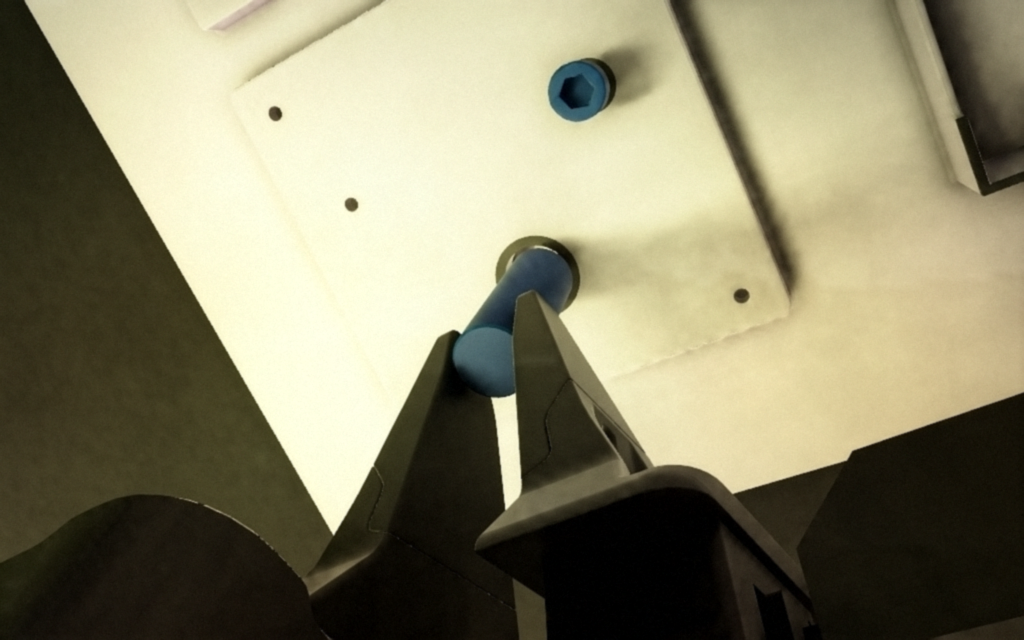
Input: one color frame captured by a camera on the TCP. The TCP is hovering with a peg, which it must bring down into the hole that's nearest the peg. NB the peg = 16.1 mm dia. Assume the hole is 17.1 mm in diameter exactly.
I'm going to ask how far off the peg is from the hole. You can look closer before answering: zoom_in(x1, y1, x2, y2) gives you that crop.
zoom_in(450, 190, 660, 400)
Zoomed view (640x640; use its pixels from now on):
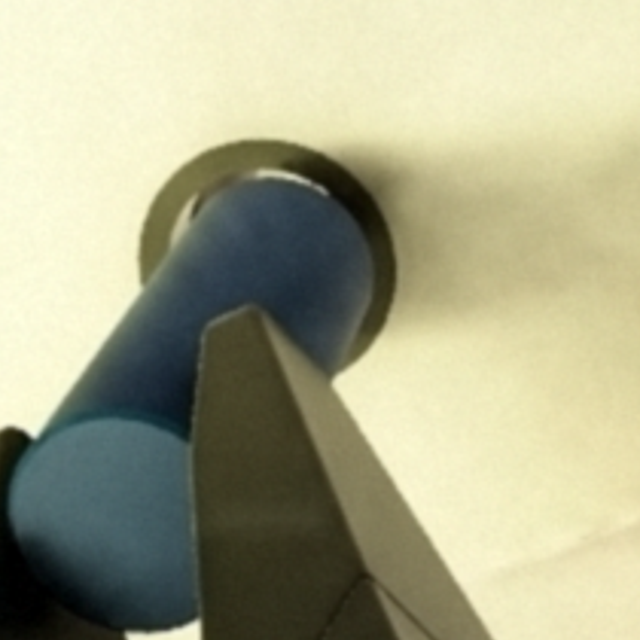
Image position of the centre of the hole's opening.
(265, 267)
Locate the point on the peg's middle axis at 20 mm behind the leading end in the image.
(224, 358)
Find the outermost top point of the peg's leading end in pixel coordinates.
(277, 175)
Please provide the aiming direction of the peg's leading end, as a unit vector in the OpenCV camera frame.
[0.23, -0.38, 0.89]
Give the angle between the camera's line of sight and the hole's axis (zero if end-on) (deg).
20
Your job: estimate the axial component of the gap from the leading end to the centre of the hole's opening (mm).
6.2
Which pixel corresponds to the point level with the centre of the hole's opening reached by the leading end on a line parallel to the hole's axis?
(291, 248)
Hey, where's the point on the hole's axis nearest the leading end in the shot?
(251, 288)
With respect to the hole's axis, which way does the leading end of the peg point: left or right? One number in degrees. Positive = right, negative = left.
1
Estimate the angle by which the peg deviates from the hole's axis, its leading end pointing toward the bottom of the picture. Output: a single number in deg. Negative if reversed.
-4
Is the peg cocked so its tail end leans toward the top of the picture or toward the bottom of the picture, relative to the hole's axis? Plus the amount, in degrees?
4 deg down
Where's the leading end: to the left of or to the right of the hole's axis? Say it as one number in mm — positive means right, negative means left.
2.2
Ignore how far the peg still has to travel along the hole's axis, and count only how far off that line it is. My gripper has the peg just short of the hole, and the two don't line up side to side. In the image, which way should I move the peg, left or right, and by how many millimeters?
Left, 2.2 mm
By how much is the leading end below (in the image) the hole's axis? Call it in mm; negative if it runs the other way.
-1.8
